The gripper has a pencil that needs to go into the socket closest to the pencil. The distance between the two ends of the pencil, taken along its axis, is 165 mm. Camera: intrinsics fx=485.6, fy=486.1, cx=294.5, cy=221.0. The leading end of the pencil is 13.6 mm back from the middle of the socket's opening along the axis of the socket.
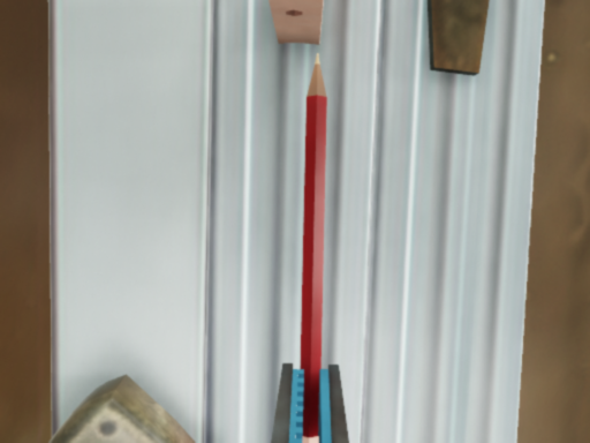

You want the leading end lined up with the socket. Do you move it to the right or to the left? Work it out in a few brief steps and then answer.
Leading end at (317, 53), socket at (294, 13)
Gap along the axis ≈ 13.6 mm
Pushed straight in, it lands at (319, 13)
Its miss has a component of 25.0 px to the right
Scale that way ≈ 2.85 px/mm
Offset = 25.0 / 2.85 = 8.8 mm
So: Left
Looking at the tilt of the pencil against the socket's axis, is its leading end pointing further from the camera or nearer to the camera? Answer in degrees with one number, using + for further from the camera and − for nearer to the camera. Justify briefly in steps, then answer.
If it were straight, the pencil would be seen about 76° from end-on
It's seen about 69° from end-on
Its rear end leans 76 - 69 = 7° nearer to the camera, so its leading end points further from the camera
So: +7
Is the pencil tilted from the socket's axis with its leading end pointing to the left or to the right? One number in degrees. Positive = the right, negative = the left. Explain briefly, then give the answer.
Leading end at (317, 53)
50 mm back along its center line: (314, 194)
If it were straight, that would be at (312, 195)
The difference has a component of 1.8 px to the right
At about 2.81 px/mm, that's 1.8 / 2.81 = 0.6 mm
Its rear end leans asin(0.6 / 50) = 1° that way, so its leading end points to the left
So: -1
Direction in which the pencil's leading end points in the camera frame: [0.02, -1.00, 0.03]
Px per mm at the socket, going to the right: 2.8
